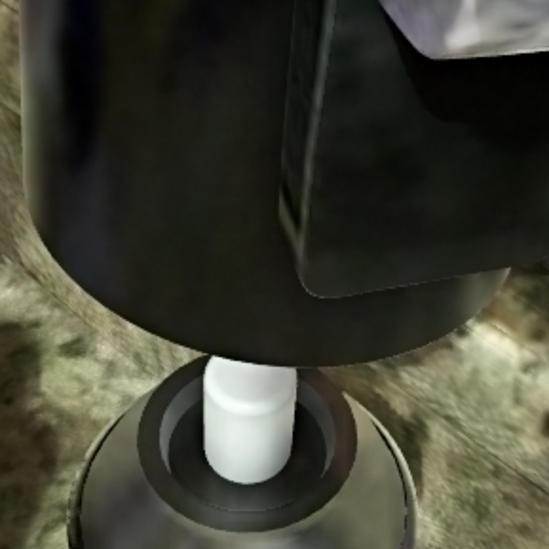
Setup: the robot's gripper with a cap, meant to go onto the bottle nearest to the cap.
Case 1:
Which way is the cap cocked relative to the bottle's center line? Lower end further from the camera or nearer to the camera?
Nearer
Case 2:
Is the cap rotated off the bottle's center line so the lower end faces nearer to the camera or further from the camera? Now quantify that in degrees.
2° nearer
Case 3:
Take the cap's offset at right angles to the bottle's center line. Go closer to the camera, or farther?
Farther.
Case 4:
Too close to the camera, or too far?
Too close.
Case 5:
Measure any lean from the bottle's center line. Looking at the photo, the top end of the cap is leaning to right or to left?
right
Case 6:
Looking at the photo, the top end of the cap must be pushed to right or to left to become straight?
left
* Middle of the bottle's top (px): (250, 371)
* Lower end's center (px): (279, 177)
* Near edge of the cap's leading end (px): (272, 368)
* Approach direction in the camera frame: [-0.09, 0.71, 0.70]
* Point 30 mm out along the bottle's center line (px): (257, 203)
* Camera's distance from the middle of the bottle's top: 14.6 cm
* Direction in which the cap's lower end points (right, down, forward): [-0.17, 0.73, 0.67]
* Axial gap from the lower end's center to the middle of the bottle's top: 36 mm
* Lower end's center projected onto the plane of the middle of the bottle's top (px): (267, 383)
